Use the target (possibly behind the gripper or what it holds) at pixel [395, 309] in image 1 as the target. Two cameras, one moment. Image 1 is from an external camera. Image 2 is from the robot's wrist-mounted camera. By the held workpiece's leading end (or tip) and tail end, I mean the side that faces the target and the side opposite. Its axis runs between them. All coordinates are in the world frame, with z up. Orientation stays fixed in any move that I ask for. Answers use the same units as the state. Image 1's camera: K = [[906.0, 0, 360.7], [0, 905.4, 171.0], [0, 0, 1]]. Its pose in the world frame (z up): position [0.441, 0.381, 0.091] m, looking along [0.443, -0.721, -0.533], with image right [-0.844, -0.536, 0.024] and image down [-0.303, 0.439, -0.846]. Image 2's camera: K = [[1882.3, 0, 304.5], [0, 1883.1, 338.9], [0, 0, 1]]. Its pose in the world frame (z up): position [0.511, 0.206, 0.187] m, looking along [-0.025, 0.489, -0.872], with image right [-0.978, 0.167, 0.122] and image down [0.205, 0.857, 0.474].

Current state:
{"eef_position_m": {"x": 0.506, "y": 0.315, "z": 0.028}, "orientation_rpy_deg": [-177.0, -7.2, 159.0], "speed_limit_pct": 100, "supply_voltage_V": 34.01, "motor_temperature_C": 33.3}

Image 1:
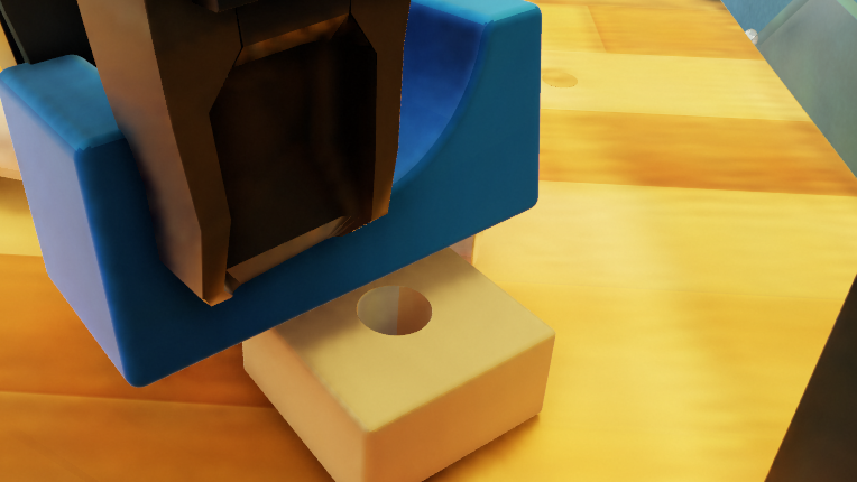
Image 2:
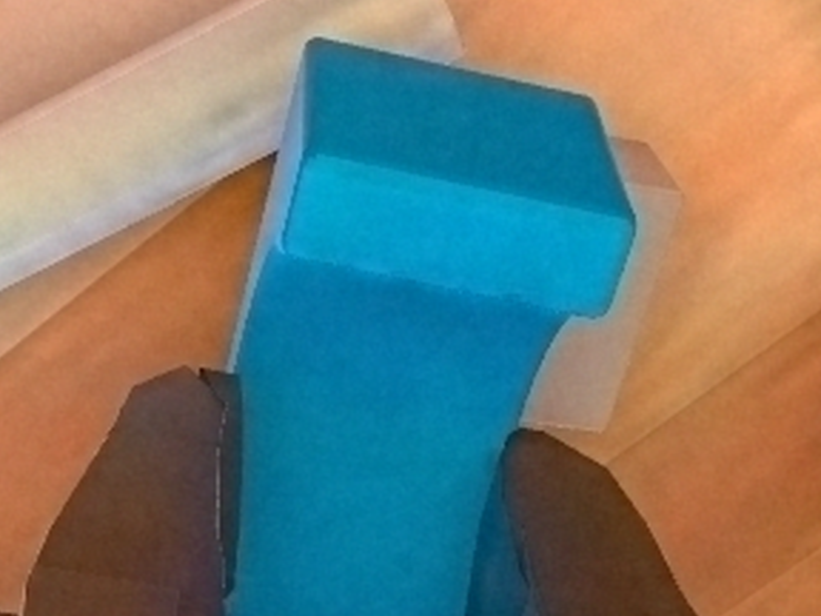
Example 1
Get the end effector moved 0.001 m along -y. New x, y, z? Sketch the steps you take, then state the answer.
Now at {"x": 0.506, "y": 0.315, "z": 0.028}
Move by {"x": 0.000, "y": -0.001, "z": 0.000}
x: 0.506 + 0.000 = 0.506
y: 0.315 - 0.001 = 0.314
z: 0.028 + 0.000 = 0.028
So: {"x": 0.506, "y": 0.314, "z": 0.028}
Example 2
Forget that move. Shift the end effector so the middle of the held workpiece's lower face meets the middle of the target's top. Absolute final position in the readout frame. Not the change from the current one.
{"x": 0.491, "y": 0.316, "z": 0.025}
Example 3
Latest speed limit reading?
100%
